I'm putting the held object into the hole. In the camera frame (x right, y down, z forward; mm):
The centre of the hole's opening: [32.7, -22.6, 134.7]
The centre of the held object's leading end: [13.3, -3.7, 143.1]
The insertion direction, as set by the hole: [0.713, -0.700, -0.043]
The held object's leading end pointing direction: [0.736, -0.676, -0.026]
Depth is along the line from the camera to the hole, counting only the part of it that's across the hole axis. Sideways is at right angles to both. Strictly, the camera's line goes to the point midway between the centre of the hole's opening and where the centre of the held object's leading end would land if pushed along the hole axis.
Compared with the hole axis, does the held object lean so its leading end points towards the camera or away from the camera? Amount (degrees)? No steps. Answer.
Away, 1°

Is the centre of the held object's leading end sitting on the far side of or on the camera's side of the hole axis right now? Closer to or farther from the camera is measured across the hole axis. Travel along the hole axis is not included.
Far side

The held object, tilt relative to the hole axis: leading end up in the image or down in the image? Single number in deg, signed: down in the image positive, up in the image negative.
2
